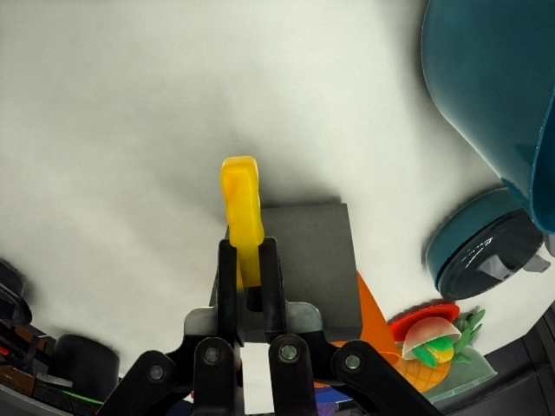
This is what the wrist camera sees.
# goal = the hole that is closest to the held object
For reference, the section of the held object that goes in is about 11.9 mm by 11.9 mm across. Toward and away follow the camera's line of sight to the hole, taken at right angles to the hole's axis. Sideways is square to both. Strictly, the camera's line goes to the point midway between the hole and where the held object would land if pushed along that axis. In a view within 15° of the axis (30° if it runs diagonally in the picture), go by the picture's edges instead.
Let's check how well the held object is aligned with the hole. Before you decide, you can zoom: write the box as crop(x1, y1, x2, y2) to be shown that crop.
crop(150, 140, 340, 330)
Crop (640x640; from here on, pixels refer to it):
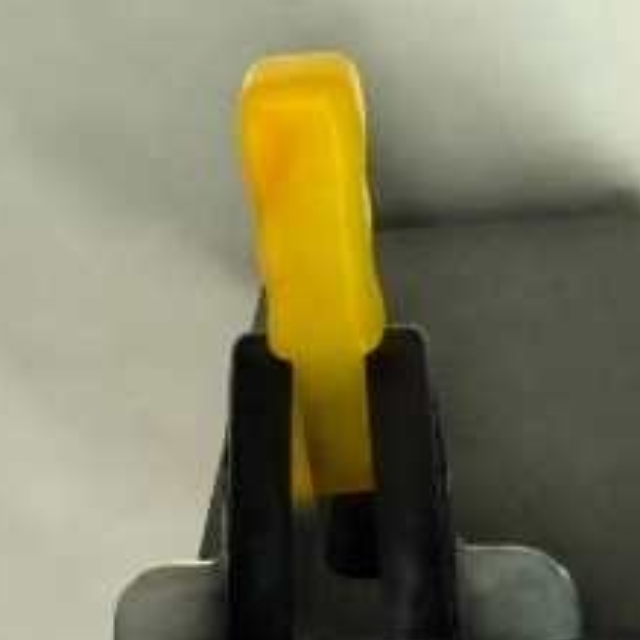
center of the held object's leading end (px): (346,469)
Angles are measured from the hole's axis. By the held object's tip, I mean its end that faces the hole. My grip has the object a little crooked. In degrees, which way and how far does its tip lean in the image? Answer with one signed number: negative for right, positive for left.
10.0°
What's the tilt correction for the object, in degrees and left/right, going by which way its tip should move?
10.0° right
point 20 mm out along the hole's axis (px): (354,442)
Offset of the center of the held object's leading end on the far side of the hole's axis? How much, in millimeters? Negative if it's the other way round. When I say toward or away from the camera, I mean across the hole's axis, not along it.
3.1
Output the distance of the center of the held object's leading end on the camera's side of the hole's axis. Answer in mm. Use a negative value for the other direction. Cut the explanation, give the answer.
-3.1
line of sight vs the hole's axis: 31.8 deg
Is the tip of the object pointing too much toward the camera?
Yes
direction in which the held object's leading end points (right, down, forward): [0.04, 0.87, 0.50]
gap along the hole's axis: 11.1 mm
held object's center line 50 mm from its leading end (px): (301,98)
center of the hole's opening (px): (385,525)
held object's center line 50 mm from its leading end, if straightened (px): (230,163)
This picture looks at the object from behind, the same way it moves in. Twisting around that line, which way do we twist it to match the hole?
Clockwise.
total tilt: 14.0 deg
